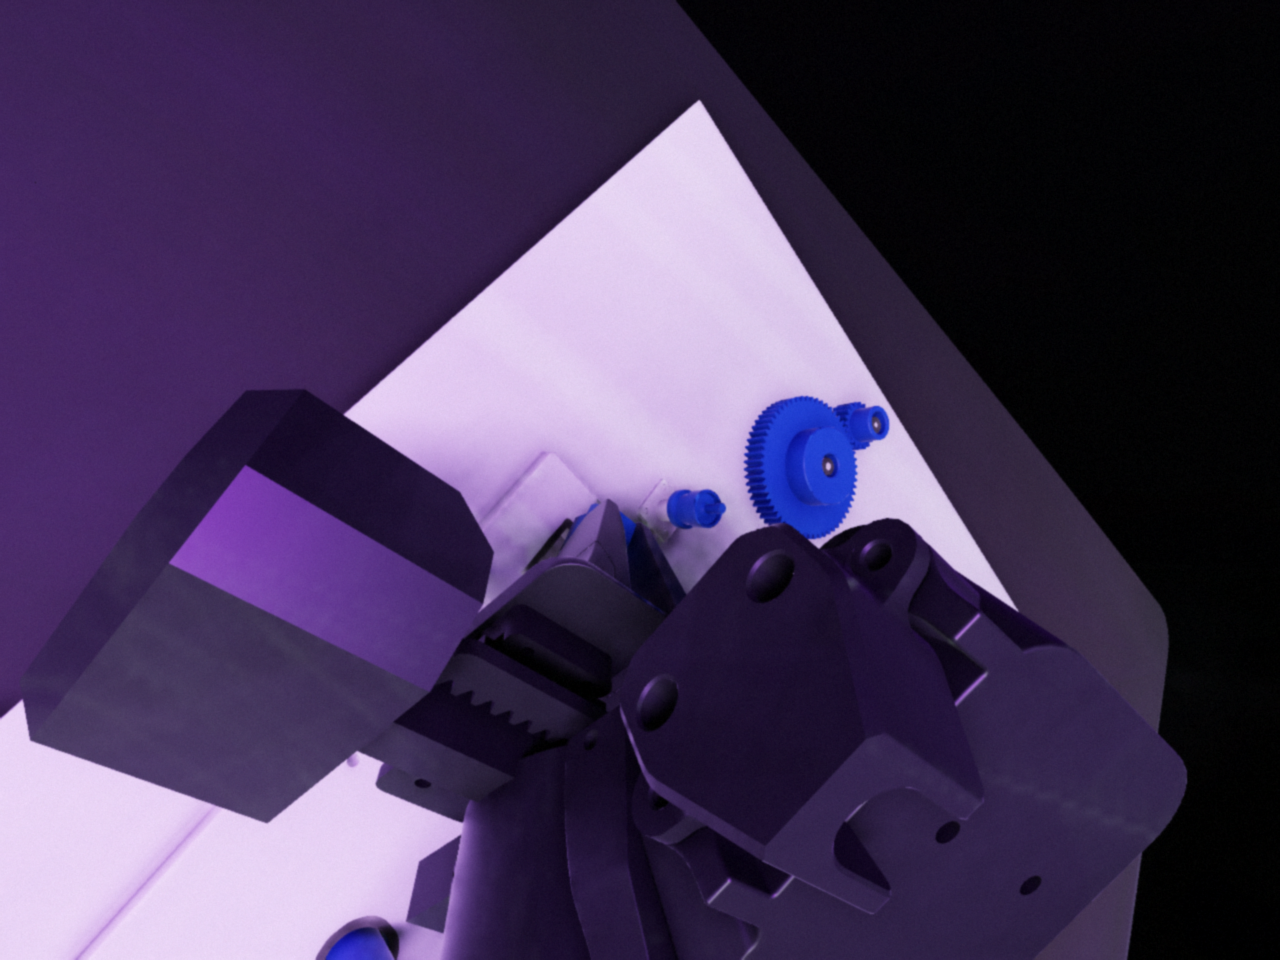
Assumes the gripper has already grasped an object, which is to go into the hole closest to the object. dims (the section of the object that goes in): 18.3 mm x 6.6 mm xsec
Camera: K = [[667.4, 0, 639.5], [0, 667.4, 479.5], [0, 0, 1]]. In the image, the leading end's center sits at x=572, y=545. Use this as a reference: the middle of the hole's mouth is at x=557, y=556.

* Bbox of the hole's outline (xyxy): [530, 526, 582, 587]
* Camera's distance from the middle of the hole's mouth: 22.1 cm
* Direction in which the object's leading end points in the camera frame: [-0.63, 0.24, 0.74]
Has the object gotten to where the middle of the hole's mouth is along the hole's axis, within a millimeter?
No
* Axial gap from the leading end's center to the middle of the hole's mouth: 0.0057 m
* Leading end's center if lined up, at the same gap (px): x=565, y=557
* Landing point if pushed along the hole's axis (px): x=563, y=545
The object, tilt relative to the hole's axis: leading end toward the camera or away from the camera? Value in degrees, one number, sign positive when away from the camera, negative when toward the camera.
-4
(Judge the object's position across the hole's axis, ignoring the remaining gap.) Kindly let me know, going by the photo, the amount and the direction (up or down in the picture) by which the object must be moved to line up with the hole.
Down, 3.8 mm
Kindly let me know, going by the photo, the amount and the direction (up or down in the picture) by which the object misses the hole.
Up, 3.8 mm
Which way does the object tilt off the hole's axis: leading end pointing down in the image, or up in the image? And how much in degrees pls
Down, 11°
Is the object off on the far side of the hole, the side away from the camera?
Yes
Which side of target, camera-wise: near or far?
Far.
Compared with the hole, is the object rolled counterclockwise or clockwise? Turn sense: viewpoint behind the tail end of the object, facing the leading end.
Counterclockwise
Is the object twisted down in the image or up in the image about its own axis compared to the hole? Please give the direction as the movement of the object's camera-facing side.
Down
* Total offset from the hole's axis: 0.0044 m
